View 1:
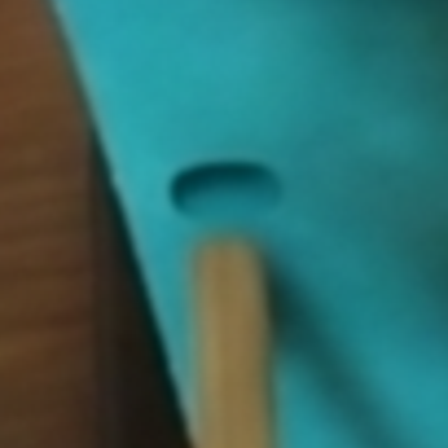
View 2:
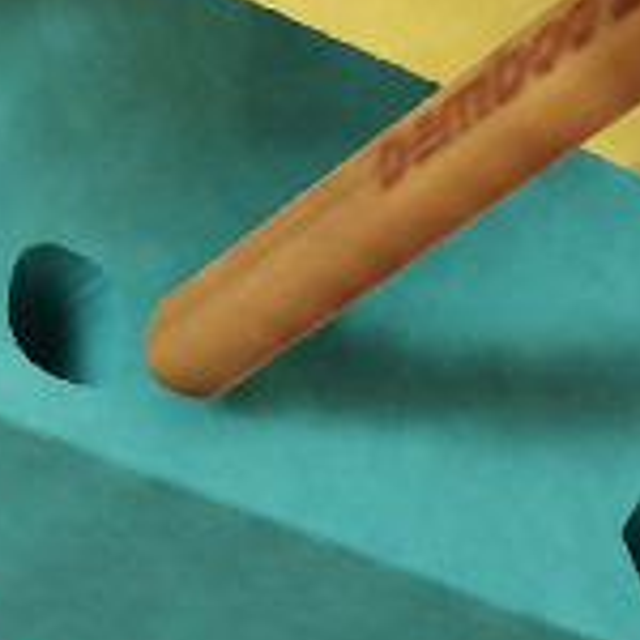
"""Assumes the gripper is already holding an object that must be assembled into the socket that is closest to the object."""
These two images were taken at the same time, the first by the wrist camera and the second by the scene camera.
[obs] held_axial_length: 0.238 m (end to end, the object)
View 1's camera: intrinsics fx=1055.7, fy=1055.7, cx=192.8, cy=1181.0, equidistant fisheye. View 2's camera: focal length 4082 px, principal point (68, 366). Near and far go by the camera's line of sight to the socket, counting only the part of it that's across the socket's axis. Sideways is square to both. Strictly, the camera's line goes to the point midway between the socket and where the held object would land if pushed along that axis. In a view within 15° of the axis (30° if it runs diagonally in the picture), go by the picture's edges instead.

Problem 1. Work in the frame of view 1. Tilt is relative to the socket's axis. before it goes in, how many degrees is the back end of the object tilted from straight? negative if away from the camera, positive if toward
+3°

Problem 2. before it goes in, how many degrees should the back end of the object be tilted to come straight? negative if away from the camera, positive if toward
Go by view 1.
-3°

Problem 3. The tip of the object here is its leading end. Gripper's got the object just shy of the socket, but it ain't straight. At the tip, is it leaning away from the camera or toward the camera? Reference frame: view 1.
Away

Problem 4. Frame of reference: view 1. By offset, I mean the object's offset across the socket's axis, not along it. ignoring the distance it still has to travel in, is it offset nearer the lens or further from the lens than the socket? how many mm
further from the lens, 8.5 mm
